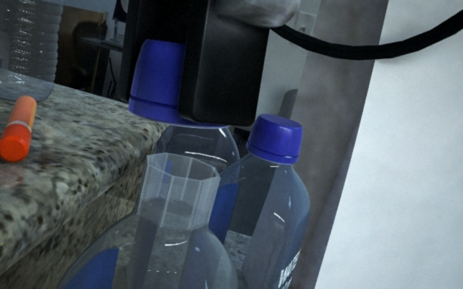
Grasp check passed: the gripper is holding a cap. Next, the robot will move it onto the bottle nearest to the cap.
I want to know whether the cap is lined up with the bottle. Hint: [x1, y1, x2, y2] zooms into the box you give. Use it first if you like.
[70, 80, 260, 270]
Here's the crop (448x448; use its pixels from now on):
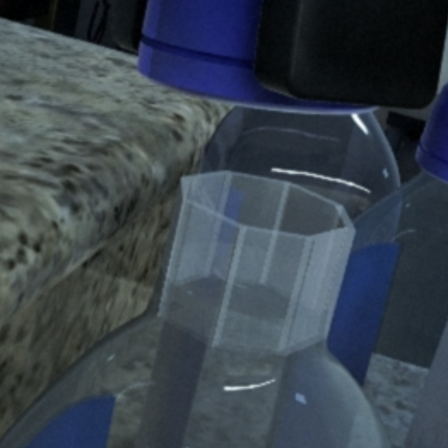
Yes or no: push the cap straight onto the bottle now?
No. Swing the cap's rear end 6° right and 3° towards the camera, pivoting on its leading end. Move the cap 4.0 mm right and 10.0 mm away from the camera. Then push it straight on.
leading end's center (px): (263, 90)
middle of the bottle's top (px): (267, 202)
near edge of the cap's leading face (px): (255, 110)
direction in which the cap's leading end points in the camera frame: [-0.15, 0.97, 0.19]
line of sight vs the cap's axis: 81°
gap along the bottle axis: 17.7 mm
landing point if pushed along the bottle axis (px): (232, 218)
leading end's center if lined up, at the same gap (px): (296, 83)
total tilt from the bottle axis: 7°
